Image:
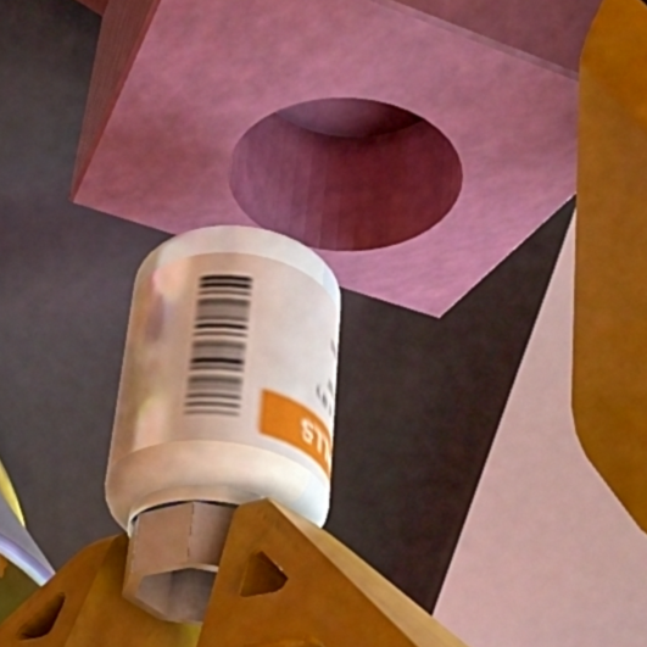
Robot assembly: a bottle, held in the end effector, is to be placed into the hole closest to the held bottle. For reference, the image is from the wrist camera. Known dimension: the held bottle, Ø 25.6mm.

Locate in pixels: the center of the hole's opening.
(343, 181)
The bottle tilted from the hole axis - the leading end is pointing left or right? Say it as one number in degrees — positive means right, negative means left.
-1
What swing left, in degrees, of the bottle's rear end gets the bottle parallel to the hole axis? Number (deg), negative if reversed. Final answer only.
1
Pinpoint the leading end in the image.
(237, 289)
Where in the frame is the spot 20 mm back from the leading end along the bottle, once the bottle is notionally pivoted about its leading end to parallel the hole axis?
(220, 431)
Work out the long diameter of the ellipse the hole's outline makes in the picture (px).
235 px
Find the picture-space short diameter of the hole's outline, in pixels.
153 px
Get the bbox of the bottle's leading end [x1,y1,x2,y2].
[136, 220, 340, 348]
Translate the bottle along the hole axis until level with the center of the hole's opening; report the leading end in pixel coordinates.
(253, 157)
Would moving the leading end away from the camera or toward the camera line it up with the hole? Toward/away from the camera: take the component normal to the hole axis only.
away
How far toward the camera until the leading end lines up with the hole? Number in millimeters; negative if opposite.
-3.2
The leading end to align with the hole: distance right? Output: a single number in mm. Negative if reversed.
12.0
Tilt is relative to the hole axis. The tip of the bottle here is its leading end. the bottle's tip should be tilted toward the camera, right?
yes
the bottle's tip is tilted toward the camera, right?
no
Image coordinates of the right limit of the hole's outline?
(460, 191)
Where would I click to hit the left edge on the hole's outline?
(227, 171)
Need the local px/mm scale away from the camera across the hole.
5.0
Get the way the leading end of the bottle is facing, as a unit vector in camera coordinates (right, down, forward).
[0.11, -0.91, 0.41]
